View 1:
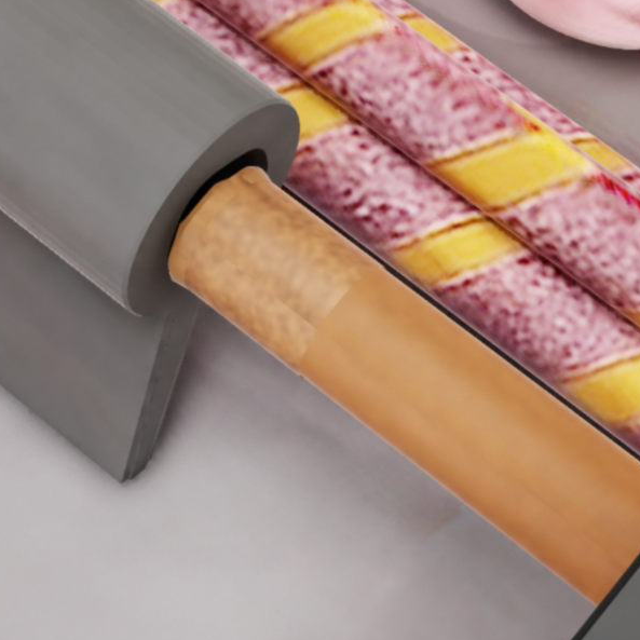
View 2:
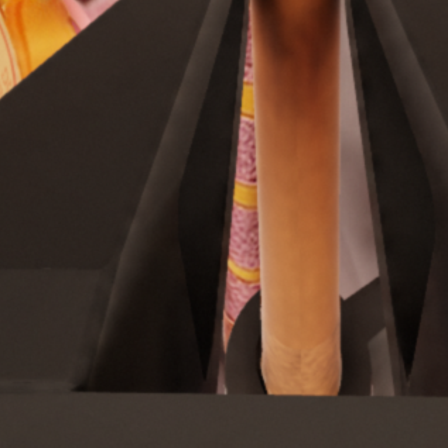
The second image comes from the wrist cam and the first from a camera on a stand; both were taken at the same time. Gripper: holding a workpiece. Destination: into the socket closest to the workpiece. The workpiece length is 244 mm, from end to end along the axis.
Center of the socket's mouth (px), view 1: (217, 212)
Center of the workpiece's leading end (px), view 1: (210, 220)
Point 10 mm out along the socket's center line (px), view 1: (274, 256)
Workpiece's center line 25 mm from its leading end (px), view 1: (356, 332)
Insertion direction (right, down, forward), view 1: [-0.78, -0.60, 0.15]
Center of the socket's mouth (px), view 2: (297, 360)
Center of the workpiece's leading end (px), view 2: (301, 370)
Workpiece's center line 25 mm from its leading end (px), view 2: (299, 291)
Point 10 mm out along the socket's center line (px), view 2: (297, 329)
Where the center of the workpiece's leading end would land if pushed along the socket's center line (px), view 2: (301, 372)
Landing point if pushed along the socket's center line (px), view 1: (207, 218)
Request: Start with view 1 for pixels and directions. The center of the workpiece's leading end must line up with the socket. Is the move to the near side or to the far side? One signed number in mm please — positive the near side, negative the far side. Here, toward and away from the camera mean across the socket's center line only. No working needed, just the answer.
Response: -1.8
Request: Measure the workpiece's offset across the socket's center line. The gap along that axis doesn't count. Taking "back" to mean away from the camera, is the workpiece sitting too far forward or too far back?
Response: too far forward
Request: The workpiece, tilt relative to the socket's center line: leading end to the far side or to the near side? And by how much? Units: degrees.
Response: 1° to the far side
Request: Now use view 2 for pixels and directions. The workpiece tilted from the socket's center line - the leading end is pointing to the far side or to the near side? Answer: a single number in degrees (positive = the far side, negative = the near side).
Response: 1
